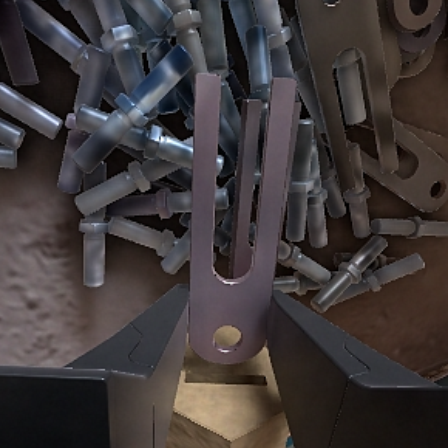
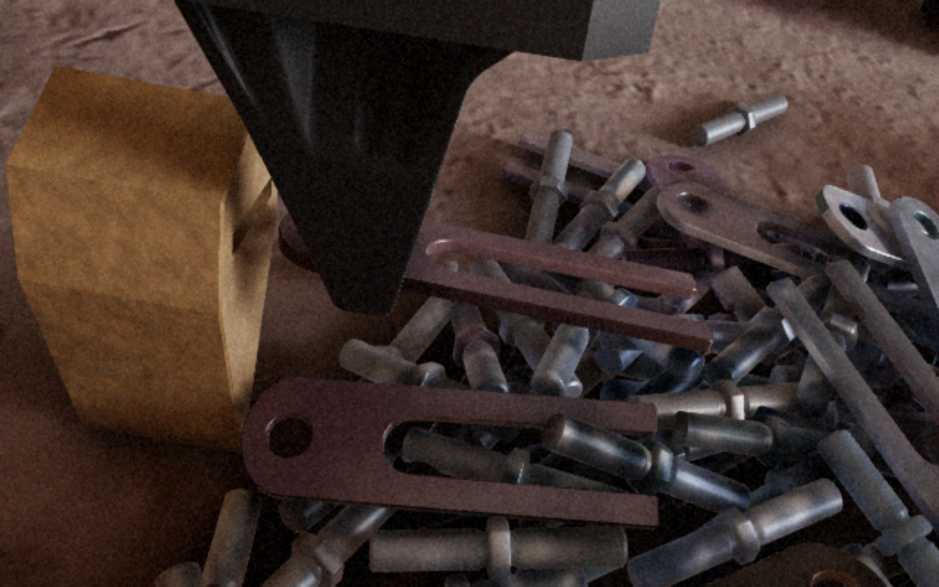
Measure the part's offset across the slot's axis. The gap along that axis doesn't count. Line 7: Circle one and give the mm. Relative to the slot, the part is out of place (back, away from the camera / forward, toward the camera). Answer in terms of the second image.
Back, away from the camera, 1.4 mm
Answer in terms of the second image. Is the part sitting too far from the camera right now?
Yes
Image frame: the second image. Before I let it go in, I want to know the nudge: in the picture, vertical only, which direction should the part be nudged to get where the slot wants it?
Up
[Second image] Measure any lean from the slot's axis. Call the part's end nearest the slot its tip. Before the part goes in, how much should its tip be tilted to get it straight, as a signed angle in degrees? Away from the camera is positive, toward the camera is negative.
+2°
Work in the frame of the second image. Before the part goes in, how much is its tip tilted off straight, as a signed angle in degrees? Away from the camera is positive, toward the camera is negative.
-2°
